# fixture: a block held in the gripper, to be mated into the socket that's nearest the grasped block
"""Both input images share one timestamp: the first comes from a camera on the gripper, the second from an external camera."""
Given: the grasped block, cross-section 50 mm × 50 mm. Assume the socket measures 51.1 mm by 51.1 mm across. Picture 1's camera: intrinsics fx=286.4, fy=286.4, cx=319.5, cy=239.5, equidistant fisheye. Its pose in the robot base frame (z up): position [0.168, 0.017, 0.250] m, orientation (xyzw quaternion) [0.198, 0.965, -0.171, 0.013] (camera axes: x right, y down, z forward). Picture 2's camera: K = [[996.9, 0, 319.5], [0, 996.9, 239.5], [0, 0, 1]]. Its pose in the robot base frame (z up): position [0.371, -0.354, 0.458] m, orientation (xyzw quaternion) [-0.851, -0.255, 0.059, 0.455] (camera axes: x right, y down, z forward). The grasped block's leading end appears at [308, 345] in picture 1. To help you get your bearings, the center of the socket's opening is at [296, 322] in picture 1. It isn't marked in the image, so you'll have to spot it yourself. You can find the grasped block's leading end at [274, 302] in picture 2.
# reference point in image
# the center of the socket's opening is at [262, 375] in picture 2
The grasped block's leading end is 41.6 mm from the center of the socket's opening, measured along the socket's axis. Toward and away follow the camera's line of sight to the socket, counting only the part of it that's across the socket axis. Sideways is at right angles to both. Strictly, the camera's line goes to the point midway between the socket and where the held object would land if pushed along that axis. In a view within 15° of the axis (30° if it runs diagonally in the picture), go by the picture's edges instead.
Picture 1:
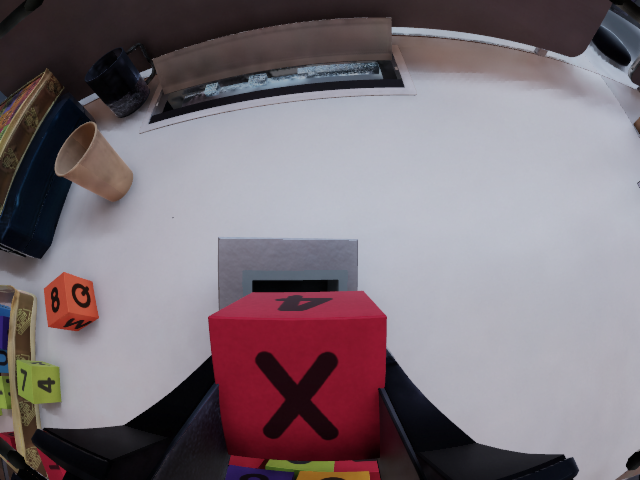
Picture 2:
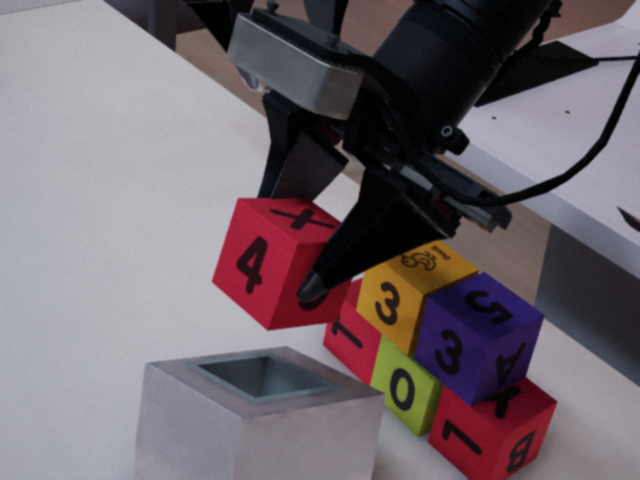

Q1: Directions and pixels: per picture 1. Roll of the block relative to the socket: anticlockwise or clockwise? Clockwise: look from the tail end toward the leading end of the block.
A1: anticlockwise
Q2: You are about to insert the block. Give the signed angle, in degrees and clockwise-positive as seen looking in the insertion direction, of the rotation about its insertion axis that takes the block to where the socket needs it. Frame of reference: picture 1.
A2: +2°
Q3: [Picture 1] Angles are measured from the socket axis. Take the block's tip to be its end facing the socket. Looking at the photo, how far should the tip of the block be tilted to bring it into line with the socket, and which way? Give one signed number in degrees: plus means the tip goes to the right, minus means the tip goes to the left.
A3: -13°
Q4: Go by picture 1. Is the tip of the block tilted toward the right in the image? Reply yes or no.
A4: yes
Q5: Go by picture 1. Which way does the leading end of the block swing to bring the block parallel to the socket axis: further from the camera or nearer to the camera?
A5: nearer
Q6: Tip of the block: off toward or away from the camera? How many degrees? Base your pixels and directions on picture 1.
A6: Away, 7°
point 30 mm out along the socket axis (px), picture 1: [305, 337]
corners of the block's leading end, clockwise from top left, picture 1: [251, 292], [363, 290], [363, 392], [258, 392]
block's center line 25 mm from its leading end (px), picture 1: [304, 367]
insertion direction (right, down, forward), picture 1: [-0.23, 0.04, 0.97]
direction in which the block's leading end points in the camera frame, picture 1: [0.02, 0.04, 1.00]
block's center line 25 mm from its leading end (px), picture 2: [288, 261]
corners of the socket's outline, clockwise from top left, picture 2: [196, 365], [268, 356], [327, 386], [255, 397]
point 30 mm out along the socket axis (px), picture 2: [269, 322]
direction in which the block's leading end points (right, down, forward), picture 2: [-0.31, 0.88, 0.35]
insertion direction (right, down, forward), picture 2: [-0.15, 0.97, 0.18]
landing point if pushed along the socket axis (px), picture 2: [263, 375]
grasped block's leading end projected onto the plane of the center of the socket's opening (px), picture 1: [295, 323]
